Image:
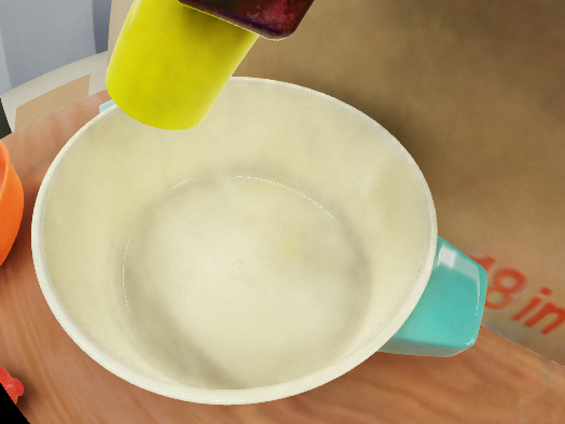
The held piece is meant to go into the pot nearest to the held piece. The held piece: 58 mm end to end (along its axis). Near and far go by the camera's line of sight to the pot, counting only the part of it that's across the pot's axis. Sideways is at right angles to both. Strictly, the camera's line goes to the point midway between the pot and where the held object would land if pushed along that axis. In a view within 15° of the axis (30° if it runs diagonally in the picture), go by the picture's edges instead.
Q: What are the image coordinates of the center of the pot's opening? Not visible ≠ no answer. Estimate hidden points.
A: [228, 158]

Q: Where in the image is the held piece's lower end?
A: [158, 89]

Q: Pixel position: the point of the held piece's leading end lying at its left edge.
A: [106, 72]

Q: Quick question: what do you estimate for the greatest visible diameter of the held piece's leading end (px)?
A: 109

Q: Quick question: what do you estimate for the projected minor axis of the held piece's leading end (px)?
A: 66

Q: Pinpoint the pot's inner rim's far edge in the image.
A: [210, 78]

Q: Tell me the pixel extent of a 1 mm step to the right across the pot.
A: 3.4

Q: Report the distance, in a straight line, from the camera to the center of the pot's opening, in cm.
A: 8.3 cm

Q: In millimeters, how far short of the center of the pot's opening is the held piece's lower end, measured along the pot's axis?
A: 21 mm

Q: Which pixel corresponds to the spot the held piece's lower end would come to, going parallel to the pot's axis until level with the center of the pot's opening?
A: [168, 157]

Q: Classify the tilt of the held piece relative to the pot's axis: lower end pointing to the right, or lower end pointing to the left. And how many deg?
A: 27° left

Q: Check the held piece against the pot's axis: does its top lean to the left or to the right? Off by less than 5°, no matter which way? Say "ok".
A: right
